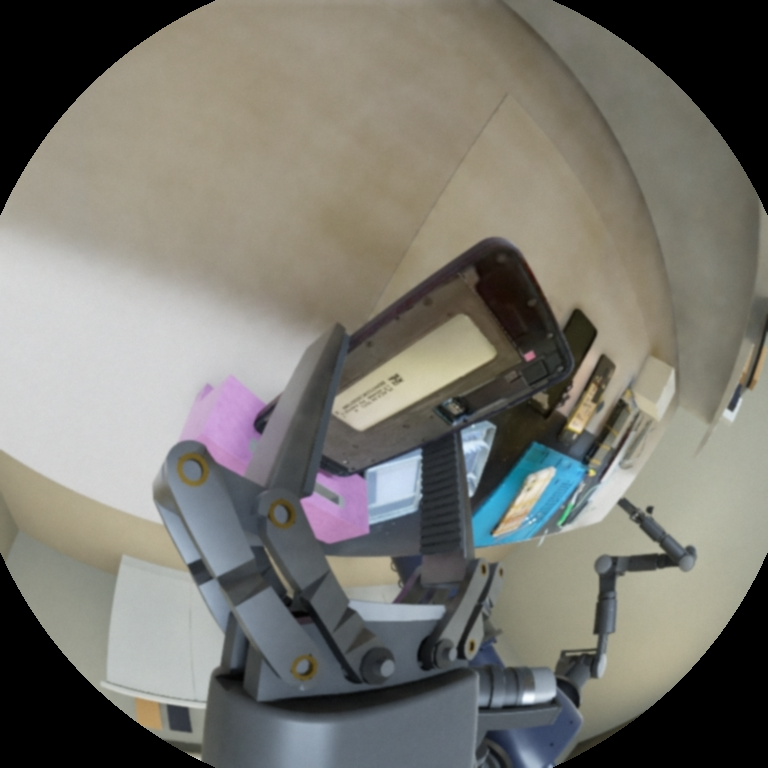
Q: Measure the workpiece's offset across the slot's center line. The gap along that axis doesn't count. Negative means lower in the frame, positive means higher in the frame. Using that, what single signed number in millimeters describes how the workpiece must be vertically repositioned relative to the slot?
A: -15.5 mm
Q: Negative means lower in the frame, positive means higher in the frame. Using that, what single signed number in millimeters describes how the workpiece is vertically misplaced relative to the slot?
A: +15.5 mm
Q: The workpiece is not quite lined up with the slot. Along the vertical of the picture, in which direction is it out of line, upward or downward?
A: Upward
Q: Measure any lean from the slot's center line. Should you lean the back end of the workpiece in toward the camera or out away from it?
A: away
